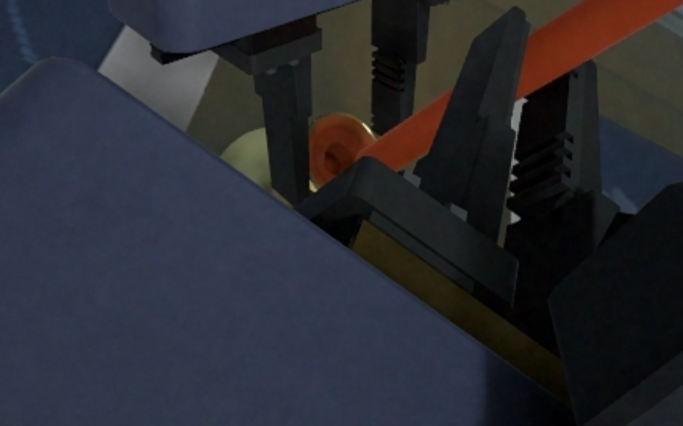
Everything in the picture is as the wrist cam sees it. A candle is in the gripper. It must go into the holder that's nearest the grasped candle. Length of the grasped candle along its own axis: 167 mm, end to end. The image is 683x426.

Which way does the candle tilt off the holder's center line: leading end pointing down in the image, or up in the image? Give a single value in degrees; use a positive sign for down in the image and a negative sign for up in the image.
1

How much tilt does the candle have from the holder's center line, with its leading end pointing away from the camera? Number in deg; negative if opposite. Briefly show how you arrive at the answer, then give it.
Leading end at (368, 166)
50 mm back along its center line: (447, 116)
If it were straight, that would be at (454, 117)
The difference has a component of 4.9 px toward the camera
At about 2.51 px/mm, that's 4.9 / 2.51 = 2.0 mm
Its rear end leans asin(2.0 / 50) = 2° that way, so its leading end points away from the camera
So: 2

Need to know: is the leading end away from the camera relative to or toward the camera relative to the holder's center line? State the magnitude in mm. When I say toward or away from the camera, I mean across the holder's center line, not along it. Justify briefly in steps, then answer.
Leading end at (368, 166), holder at (344, 155)
Gap along the axis ≈ 18.6 mm
Pushed straight in, it lands at (343, 180)
Its miss has a component of 12.2 px toward the camera
Scale that way ≈ 2.26 px/mm
Offset = 12.2 / 2.26 = 5.4 mm
So: Toward, 5.4 mm
